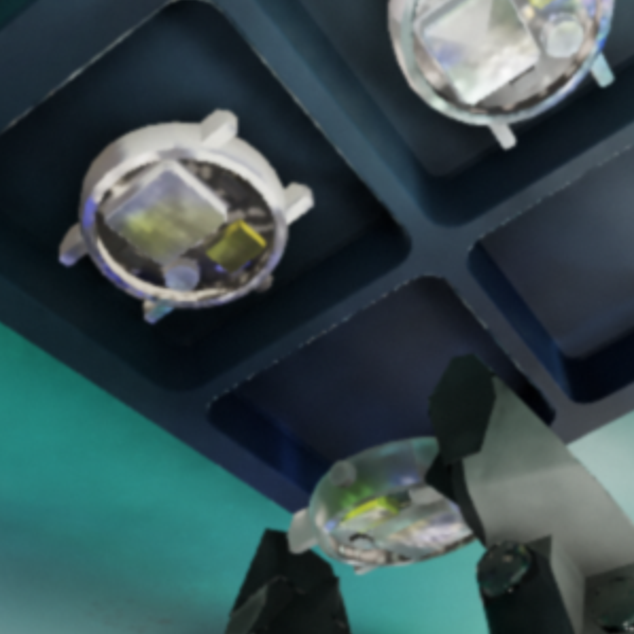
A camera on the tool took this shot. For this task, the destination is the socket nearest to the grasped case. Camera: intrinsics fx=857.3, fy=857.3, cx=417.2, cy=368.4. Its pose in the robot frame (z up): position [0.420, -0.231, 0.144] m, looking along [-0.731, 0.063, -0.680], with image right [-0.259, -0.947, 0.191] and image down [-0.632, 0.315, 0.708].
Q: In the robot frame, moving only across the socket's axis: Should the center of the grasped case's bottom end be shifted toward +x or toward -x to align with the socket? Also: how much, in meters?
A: -x, 0.0151 m

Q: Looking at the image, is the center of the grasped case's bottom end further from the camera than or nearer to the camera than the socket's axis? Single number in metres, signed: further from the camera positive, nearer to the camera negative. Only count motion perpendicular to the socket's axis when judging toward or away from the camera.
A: -0.0152

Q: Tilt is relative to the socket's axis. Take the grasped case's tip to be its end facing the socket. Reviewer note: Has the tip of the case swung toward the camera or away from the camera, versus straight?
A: The tip has swung 9° toward the camera.

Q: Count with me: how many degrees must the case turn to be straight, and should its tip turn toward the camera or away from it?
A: 9 degrees, away from the camera.

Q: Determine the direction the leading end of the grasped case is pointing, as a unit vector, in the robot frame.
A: [0.15, -0.03, -0.99]

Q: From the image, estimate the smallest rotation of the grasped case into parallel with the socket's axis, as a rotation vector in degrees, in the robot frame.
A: [2, 9, 0]

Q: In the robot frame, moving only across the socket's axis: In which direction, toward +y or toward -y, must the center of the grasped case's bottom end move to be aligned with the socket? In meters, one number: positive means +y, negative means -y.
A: +0.0017

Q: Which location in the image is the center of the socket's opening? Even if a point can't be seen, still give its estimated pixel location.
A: (390, 416)

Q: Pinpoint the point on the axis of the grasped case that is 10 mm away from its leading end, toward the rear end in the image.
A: (413, 528)

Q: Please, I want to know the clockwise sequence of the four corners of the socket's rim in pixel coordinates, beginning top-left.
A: (194, 412), (434, 266), (562, 419), (357, 526)

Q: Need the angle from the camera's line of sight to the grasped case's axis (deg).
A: 63°

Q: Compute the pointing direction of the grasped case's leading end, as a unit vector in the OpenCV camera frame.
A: [-0.20, -0.80, 0.56]

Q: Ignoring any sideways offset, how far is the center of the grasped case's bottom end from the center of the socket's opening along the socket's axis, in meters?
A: 0.0300 m

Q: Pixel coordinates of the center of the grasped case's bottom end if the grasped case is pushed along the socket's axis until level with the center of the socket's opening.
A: (378, 372)
